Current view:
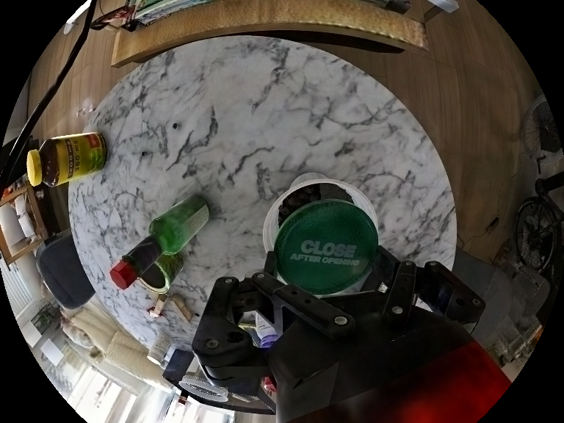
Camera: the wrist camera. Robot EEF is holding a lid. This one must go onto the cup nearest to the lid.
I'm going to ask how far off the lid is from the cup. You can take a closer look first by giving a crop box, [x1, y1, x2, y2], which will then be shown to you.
[210, 120, 430, 340]
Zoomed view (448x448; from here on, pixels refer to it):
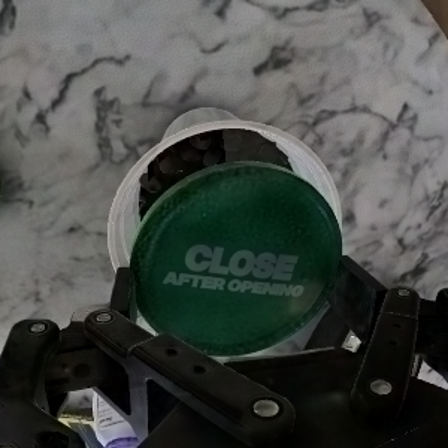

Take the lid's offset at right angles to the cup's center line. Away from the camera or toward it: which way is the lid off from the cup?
away

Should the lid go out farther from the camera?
No

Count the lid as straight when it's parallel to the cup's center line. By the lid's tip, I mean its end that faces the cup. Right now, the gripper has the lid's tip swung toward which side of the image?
Left

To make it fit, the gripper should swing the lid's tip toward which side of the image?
Right
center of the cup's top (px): [228, 242]
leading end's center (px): [237, 265]
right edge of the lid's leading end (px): [336, 233]
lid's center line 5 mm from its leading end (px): [240, 272]
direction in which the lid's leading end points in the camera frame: [0.01, -0.32, 0.95]
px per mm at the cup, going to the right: 2.5
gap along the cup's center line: 0.0034 m
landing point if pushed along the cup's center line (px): [236, 261]
